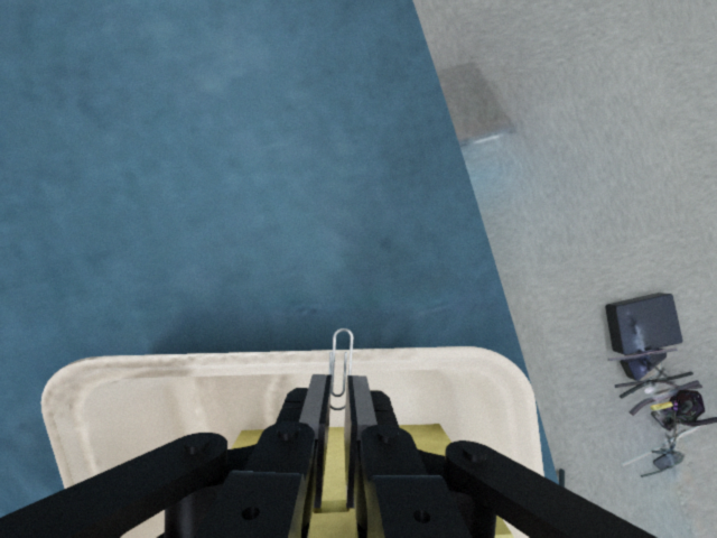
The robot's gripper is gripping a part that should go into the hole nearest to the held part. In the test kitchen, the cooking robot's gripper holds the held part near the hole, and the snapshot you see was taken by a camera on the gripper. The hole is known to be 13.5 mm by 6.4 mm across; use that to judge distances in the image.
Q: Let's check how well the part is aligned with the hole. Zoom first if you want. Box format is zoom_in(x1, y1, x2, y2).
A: zoom_in(190, 250, 470, 530)
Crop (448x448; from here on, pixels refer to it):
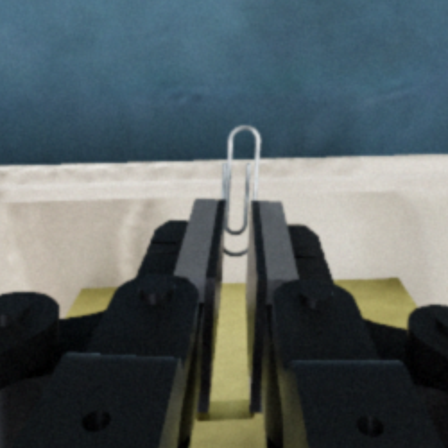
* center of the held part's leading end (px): (235, 256)
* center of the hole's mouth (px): (225, 410)
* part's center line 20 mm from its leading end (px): (240, 170)
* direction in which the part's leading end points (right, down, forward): [-0.06, 0.99, 0.13]
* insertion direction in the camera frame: [0.01, 1.00, 0.01]
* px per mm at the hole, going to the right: 4.5
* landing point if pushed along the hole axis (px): (236, 411)
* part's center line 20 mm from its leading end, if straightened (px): (235, 166)
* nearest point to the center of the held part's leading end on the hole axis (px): (224, 256)

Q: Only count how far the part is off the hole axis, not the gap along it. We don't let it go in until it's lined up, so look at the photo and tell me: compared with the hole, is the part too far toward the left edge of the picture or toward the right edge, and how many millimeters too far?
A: Toward the right edge, 2.6 mm

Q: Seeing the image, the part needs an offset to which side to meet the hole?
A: The left

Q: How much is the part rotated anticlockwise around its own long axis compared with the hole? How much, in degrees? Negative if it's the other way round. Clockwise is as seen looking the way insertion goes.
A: 5.0

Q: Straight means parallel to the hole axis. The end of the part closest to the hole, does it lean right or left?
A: It leans left.

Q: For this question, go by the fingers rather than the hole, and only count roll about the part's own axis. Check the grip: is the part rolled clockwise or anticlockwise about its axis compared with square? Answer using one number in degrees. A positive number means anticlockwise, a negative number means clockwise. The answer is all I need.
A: 6.2

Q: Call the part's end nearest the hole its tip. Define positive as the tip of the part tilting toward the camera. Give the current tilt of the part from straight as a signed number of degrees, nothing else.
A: -7.1
